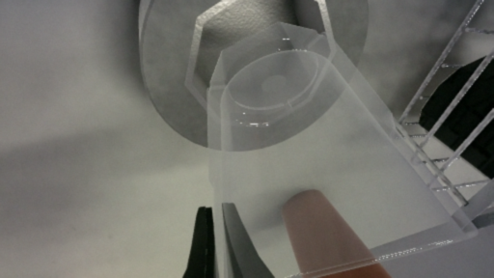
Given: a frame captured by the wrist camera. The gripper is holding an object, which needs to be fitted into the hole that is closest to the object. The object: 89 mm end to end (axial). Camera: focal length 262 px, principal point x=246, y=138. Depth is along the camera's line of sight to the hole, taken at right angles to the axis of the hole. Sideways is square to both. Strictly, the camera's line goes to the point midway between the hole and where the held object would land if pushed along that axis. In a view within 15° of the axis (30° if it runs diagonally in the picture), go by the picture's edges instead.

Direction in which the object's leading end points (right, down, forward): [-0.21, -0.86, 0.47]
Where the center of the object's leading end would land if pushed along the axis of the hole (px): x=264, y=68
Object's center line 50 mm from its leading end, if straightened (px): x=321, y=142
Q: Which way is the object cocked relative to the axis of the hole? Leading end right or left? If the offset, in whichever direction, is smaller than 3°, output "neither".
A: Right
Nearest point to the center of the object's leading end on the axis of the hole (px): x=272, y=76
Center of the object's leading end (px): x=272, y=78
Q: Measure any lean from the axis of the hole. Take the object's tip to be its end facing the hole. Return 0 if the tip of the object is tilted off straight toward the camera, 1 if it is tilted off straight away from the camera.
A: 0
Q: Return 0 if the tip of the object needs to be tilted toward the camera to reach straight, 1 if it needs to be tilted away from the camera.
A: 1
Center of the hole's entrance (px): x=264, y=66
